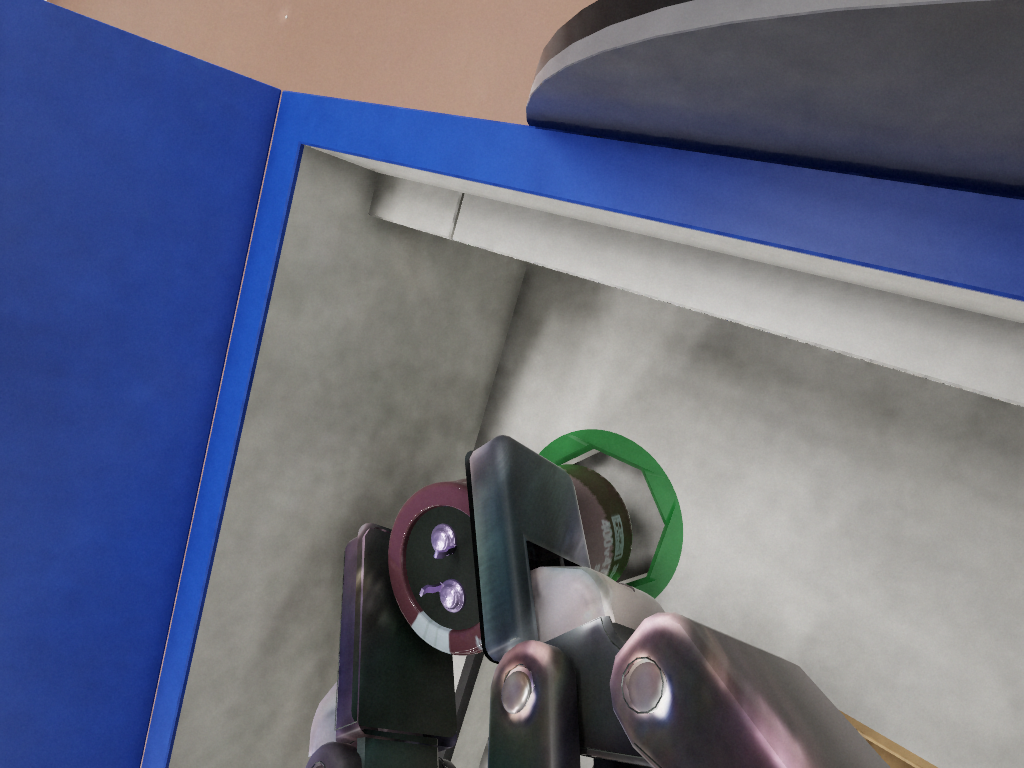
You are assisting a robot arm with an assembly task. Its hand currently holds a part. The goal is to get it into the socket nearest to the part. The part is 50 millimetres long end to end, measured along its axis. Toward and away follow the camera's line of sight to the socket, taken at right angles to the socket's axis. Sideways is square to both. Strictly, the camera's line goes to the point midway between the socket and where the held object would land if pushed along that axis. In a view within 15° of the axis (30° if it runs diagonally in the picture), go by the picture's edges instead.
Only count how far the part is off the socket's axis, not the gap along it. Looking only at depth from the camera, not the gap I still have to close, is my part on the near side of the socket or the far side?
It's on the far side.

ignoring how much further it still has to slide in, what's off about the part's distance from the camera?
it's too far
